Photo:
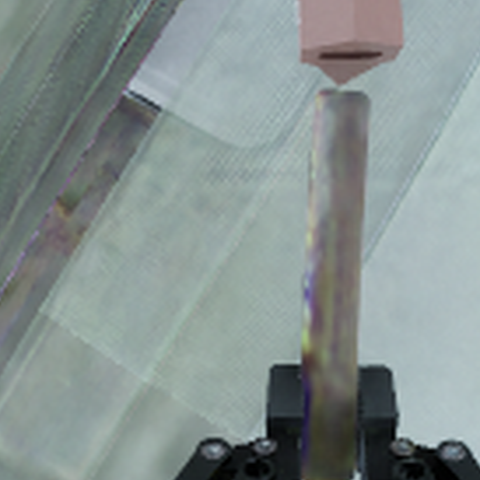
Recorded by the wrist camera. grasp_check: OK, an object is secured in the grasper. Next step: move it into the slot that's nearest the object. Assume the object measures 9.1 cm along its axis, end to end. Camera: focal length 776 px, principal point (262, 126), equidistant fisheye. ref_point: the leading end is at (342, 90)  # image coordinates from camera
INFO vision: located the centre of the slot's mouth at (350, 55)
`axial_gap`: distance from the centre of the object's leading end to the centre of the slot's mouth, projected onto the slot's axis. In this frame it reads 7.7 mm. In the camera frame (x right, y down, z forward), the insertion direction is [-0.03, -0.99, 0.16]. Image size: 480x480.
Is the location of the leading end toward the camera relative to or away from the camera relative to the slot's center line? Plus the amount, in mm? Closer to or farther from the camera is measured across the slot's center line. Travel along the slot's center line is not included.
Hard to tell from this view: probably between 5.0 mm toward and 9.0 mm away. I'd look again from closer, or from another side.
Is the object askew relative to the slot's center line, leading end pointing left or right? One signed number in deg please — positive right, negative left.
4
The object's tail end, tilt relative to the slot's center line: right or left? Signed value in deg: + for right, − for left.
-4
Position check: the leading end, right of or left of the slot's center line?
left
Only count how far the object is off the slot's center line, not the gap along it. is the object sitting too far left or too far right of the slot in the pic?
too far left
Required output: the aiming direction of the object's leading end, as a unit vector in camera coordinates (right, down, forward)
[0.04, -0.99, 0.13]
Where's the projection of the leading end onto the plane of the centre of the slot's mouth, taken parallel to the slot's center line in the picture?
(340, 58)
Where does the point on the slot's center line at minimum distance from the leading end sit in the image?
(352, 88)
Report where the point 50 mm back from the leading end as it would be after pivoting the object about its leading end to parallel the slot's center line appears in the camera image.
(351, 312)
